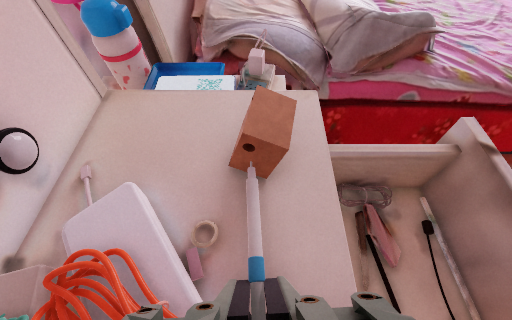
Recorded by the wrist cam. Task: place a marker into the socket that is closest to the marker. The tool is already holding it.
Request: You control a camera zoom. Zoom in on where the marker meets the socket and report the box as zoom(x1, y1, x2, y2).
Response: zoom(200, 120, 300, 220)
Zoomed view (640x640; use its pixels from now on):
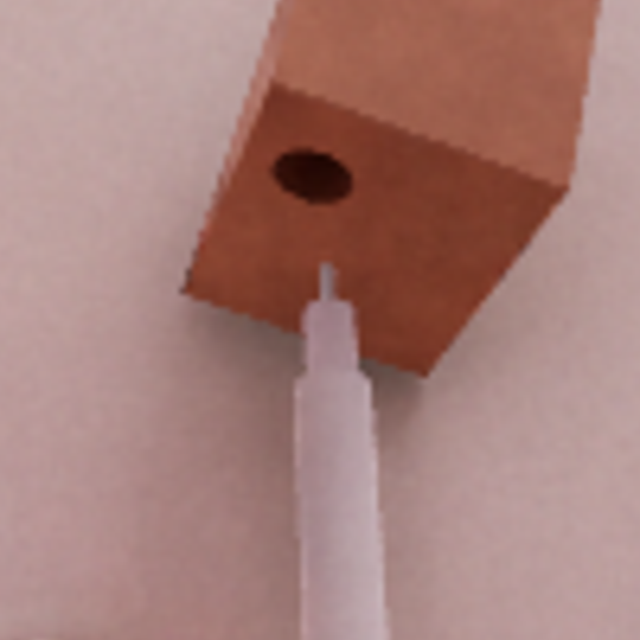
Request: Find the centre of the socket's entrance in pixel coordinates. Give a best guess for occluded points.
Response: (312, 177)
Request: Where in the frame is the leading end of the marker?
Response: (326, 265)
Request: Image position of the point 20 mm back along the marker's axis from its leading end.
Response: (334, 420)
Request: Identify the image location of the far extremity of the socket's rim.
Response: (306, 201)
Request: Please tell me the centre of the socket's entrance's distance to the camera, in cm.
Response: 17.8 cm
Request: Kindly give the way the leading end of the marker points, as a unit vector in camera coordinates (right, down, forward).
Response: [-0.05, -0.83, 0.55]
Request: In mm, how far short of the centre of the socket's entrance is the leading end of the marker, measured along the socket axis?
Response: 9.5 mm
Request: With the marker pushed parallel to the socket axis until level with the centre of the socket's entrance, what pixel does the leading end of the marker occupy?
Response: (343, 200)
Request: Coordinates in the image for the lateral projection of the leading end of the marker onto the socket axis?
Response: (294, 242)
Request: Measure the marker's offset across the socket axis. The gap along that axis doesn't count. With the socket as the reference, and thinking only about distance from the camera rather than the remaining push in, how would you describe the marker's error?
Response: Further from the camera than the target
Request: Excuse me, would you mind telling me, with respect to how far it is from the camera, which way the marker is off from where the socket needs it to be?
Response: Too far from the camera
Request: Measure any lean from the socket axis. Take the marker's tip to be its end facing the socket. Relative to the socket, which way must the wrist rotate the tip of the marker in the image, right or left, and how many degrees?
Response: Right, 15 degrees
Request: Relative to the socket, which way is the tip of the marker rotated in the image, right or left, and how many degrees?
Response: Left, 15 degrees
